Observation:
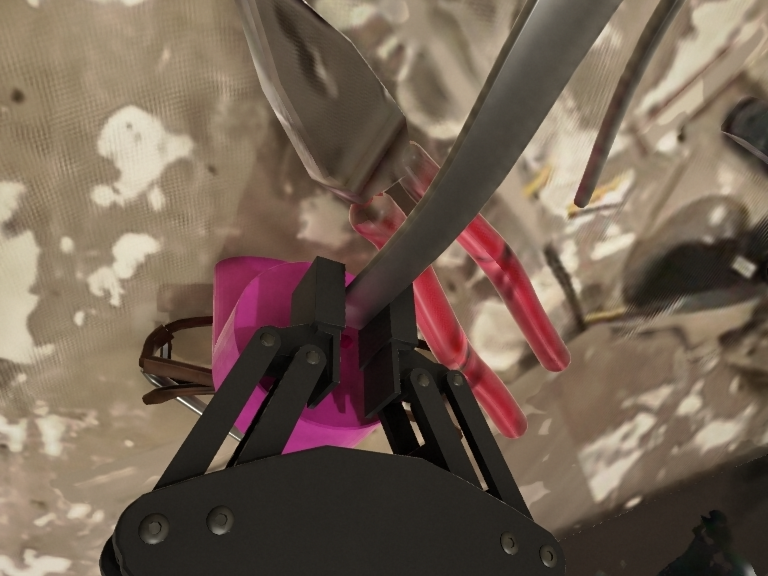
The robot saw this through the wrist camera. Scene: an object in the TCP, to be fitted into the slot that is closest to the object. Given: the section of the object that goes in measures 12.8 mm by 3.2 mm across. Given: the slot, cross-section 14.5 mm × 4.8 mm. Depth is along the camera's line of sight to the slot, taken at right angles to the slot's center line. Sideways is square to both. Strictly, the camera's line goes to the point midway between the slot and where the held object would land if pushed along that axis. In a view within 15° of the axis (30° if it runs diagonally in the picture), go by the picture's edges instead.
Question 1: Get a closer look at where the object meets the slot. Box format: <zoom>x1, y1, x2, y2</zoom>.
<zoom>240, 190, 440, 390</zoom>
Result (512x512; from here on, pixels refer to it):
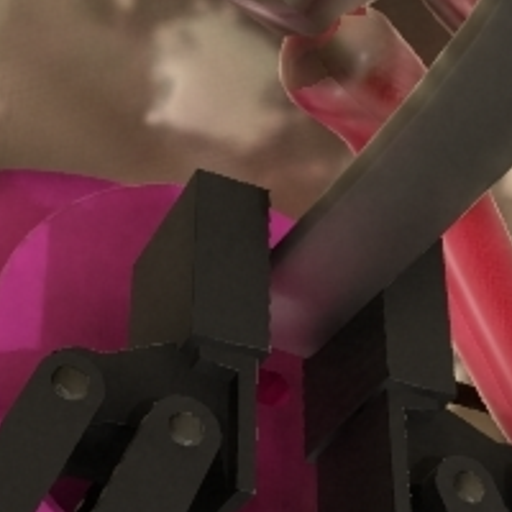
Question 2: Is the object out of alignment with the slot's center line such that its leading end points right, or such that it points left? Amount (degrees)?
0°
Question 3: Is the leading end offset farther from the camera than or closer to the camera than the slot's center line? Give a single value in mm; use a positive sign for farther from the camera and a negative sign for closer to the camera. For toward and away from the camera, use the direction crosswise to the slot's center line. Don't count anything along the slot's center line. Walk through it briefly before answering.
Leading end at [265, 334], slot at [232, 377]
Gap along the axis ≈ 12.4 mm
Pushed straight in, it lands at [218, 394]
Its miss has a component of 21.7 px closer to the camera
Scale that way ≈ 6.8 px/mm
Offset = 21.7 / 6.8 = 3.2 mm
Answer: -3.2
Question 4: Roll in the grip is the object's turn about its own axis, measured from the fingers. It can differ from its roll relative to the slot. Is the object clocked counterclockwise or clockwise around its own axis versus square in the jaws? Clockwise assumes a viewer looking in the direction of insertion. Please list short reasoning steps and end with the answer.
Across its leading end, its midline runs from [211, 319] to [317, 349]
Square in the fingers, that would run from [211, 323] to [317, 345]
So it's rolled about 4° clockwise
Answer: Clockwise
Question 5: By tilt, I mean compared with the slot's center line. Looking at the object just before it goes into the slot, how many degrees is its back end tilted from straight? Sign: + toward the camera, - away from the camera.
+7°
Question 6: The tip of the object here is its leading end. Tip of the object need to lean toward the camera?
Yes
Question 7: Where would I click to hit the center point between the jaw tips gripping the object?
[285, 238]
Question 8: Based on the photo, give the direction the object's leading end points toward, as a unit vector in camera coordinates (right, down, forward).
[-0.42, 0.50, 0.76]
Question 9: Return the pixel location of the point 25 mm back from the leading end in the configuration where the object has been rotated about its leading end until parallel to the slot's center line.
[377, 193]
